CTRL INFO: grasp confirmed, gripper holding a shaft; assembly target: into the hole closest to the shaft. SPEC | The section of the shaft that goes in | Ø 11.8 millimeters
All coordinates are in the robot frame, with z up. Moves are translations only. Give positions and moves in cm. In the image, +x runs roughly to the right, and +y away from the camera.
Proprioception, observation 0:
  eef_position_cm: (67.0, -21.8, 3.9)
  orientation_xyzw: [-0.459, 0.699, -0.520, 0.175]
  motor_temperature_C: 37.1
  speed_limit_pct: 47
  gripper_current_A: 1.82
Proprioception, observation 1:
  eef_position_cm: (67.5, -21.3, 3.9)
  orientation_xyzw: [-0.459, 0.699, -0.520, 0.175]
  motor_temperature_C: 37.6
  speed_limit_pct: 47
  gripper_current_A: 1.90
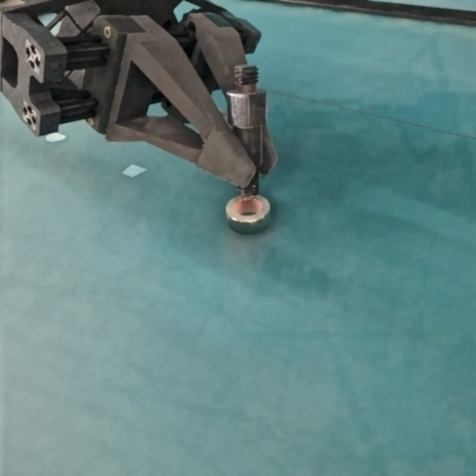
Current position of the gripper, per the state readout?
(67.5, -21.3, 3.9)

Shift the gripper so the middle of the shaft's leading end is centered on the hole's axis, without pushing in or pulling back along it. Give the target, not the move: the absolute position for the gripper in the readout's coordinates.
(67.5, -21.3, 3.9)

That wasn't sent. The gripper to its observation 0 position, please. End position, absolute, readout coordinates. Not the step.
(67.0, -21.8, 3.9)
